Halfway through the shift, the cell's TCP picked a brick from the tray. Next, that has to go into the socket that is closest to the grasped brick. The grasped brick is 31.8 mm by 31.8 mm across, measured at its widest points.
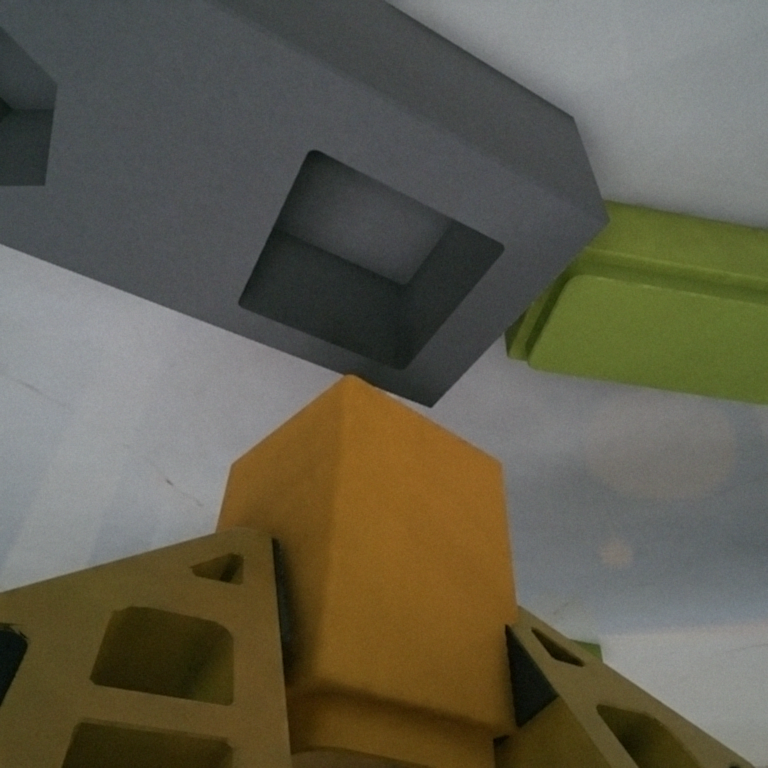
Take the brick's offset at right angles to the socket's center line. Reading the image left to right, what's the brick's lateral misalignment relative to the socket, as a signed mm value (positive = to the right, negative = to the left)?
+3 mm

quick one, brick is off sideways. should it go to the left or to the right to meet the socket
to the left

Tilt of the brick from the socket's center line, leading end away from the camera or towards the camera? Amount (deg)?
1 degree towards

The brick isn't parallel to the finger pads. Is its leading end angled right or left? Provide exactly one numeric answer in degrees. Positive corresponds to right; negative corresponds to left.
0

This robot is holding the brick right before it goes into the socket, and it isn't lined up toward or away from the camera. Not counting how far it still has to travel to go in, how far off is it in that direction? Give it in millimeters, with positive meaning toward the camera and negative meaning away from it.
-18 mm

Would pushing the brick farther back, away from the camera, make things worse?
Yes

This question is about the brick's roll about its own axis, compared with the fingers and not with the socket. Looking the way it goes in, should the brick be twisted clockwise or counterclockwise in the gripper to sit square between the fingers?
It should be twisted counterclockwise in the gripper.

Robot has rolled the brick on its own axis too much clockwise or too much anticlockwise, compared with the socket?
clockwise
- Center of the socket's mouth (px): (364, 277)
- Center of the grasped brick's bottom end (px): (364, 464)
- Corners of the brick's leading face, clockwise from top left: (228, 465), (349, 370), (504, 463), (375, 530)
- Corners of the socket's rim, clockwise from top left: (310, 146), (508, 246), (402, 372), (236, 305)
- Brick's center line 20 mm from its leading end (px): (356, 584)
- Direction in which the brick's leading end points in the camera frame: [0.04, -0.75, 0.66]
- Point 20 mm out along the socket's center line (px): (355, 364)
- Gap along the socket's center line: 2.5 cm
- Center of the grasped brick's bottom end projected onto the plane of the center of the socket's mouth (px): (372, 353)
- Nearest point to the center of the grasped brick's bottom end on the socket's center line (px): (352, 391)
